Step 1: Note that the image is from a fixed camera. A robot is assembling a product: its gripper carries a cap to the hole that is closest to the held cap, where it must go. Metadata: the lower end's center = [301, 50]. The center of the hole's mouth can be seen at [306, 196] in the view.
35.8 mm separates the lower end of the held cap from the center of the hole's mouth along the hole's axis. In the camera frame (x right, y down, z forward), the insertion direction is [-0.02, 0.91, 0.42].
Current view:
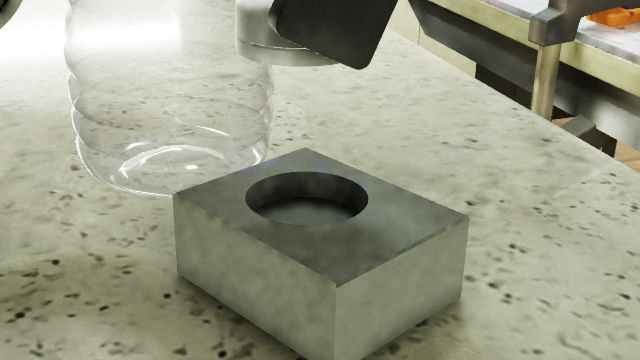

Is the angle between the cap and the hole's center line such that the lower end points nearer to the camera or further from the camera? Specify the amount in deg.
0 degrees
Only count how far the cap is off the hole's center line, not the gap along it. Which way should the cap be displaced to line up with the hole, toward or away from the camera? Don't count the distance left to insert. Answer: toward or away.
away
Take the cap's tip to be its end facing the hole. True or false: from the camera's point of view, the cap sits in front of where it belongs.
True
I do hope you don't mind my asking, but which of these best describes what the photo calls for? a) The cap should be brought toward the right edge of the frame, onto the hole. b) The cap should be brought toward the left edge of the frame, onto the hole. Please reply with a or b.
a
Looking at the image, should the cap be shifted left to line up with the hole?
No
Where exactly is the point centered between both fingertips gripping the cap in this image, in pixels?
[292, 31]
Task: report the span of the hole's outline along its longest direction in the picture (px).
123
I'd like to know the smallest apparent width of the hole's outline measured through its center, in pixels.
54
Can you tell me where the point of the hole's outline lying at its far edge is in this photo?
[307, 171]
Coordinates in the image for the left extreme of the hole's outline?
[245, 195]
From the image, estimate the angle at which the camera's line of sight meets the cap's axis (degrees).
74
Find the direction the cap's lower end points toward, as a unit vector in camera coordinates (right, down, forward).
[-0.02, 0.91, 0.42]
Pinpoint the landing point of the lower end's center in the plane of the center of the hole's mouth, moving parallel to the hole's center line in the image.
[299, 198]
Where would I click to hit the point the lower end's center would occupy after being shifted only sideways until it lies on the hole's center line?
[309, 49]
